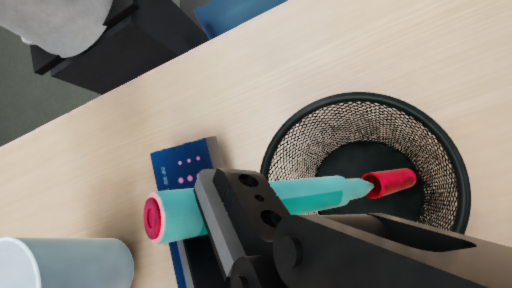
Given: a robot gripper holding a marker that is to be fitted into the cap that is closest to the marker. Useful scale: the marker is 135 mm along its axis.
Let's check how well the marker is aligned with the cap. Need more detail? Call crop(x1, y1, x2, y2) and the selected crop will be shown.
crop(320, 120, 420, 220)
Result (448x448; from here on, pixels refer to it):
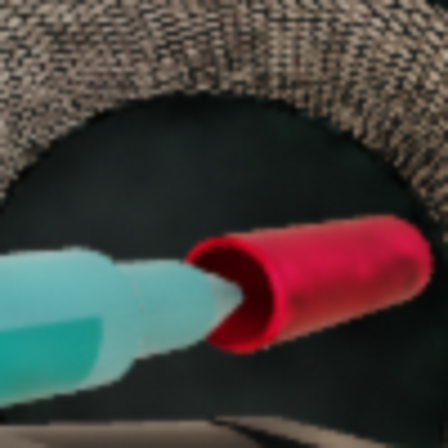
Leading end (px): (232, 295)
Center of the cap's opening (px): (228, 294)
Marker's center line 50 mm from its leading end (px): (6, 328)
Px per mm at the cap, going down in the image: 7.3
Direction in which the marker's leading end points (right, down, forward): [0.76, 0.02, 0.65]
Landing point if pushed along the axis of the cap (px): (258, 289)
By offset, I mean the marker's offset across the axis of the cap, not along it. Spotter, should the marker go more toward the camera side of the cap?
No
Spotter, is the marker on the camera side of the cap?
Yes
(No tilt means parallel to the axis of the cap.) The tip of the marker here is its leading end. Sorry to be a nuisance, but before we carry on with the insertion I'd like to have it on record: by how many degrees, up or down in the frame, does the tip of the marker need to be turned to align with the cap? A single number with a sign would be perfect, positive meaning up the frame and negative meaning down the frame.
+2°
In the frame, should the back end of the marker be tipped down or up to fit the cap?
down
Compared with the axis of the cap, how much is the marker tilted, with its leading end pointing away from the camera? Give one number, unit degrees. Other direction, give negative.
+7
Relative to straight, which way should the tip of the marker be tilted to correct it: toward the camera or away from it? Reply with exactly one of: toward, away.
toward
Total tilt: 7°
